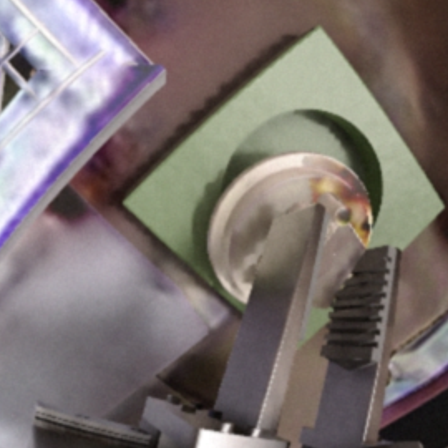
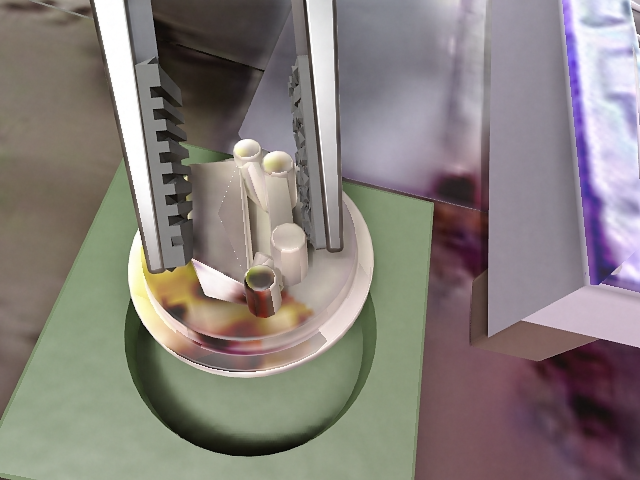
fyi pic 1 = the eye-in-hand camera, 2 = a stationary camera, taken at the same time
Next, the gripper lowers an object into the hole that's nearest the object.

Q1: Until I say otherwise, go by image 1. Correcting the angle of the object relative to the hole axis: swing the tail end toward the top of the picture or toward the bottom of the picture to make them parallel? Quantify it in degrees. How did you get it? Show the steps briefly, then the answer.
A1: Leading end at [292, 234]
20 mm back along its center line: [311, 257]
If it were straight, that would be at [309, 251]
The difference has a component of 7.1 px toward the bottom of the picture
At about 2.66 px/mm, that's 7.1 / 2.66 = 2.7 mm
Its tail end leans asin(2.7 / 20) = 8° that way, so its leading end points toward the top of the picture
Answer: Up, 8°
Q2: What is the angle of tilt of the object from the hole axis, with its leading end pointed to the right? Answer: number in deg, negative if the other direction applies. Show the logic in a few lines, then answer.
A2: Leading end at [292, 234]
20 mm back along its center line: [311, 257]
If it were straight, that would be at [309, 251]
The difference has a component of 2.5 px to the right
At about 2.69 px/mm, that's 2.5 / 2.69 = 0.9 mm
Its tail end leans asin(0.9 / 20) = 3° that way, so its leading end points to the left
Answer: -3
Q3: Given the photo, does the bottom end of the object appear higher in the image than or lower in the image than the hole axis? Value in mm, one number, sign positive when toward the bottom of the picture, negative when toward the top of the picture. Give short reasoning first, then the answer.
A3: Leading end at [292, 234], hole at [307, 196]
Gap along the axis ≈ 7.0 mm
Pushed straight in, it lands at [287, 228]
Its miss has a component of 31.3 px toward the bottom of the picture
Scale that way ≈ 2.37 px/mm
Offset = 31.3 / 2.37 = 13.2 mm
Answer: +13.2
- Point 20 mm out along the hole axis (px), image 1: [326, 208]
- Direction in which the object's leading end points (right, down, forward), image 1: [-0.31, -0.42, 0.85]
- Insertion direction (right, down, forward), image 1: [-0.26, -0.30, 0.92]
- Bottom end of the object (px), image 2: [254, 259]
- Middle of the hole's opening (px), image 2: [256, 319]
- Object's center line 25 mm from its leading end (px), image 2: [245, 209]
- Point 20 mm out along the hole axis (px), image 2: [258, 296]
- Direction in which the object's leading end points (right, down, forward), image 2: [-0.03, 0.51, 0.86]
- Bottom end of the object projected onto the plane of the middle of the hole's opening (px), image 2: [253, 268]
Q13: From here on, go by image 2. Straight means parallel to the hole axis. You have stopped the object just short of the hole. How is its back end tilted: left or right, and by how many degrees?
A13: Left, 7°
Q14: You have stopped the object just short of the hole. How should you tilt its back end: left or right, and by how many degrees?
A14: Right, 7°
